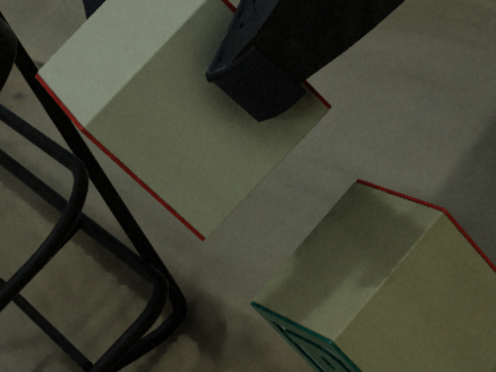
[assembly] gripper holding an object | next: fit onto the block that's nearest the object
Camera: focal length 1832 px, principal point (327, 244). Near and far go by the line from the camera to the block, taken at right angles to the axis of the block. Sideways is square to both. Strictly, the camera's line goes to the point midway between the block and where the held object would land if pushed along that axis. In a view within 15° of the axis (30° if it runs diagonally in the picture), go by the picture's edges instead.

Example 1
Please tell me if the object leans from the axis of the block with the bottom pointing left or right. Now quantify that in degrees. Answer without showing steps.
3° right

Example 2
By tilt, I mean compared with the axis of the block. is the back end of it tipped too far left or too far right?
left

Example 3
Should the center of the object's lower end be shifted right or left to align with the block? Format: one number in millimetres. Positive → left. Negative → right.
-0.4

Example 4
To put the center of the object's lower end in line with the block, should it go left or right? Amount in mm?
0.4 mm right

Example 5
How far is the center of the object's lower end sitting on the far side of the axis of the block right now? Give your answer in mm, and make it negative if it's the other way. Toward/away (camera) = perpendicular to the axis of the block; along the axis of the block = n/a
+6.2

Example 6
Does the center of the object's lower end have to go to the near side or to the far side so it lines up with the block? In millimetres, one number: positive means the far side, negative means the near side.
-6.2

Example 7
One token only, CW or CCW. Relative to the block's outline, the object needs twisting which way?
CCW

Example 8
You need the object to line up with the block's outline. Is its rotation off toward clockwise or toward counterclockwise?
It's off toward clockwise.

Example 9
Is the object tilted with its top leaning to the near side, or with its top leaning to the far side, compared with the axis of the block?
near side

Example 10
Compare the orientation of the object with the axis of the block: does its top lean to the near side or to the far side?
near side

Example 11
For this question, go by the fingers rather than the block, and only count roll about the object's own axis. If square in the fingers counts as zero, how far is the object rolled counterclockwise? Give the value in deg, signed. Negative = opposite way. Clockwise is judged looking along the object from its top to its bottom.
-18
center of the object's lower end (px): (238, 146)
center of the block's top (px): (344, 256)
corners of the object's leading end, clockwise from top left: (269, 56), (333, 107), (204, 242), (150, 181)
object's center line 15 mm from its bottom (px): (179, 89)
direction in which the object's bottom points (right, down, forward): [0.61, 0.59, 0.53]
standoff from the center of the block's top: 26.0 mm
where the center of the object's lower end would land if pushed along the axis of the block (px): (329, 245)
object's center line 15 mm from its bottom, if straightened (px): (181, 85)
